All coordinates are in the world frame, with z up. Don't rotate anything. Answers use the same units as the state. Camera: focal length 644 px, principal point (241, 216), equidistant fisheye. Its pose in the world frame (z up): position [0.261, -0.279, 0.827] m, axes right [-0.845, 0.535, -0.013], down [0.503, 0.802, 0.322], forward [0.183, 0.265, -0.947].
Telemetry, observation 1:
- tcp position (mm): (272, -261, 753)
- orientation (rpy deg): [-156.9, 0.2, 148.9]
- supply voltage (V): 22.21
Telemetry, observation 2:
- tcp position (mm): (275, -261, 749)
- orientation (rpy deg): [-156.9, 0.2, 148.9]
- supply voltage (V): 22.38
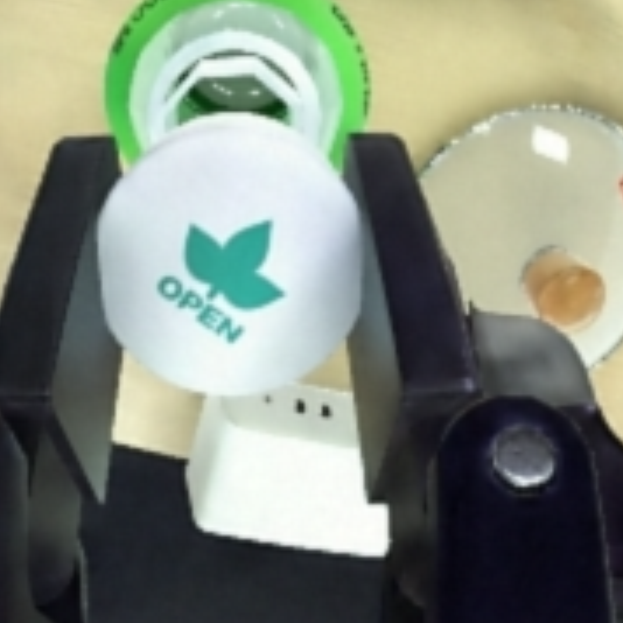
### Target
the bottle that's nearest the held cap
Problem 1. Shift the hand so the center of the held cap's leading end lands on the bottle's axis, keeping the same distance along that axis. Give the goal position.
(272, -268, 749)
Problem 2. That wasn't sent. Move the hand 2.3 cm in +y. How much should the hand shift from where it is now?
(0, 23, 0)
